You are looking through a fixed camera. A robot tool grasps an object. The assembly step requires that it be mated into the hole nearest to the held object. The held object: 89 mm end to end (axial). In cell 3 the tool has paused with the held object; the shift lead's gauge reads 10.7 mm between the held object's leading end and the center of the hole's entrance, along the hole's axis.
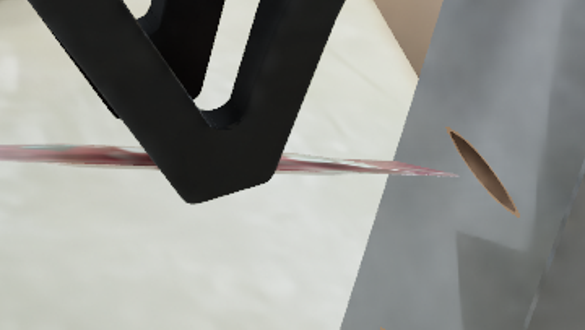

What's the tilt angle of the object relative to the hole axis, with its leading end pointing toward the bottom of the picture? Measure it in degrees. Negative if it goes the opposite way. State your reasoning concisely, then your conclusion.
Leading end at (428, 168)
50 mm back along its center line: (155, 158)
If it were straight, that would be at (154, 161)
The difference has a component of 3.5 px toward the top of the picture
At about 6.31 px/mm, that's 3.5 / 6.31 = 0.6 mm
Its tail end leans asin(0.6 / 50) = 1° that way, so its leading end points toward the bottom of the picture
Final answer: 1

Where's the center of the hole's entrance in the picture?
(482, 170)

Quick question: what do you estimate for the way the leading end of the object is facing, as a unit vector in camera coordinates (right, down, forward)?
[0.85, 0.01, 0.53]

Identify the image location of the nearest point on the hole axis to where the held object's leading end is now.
(428, 169)
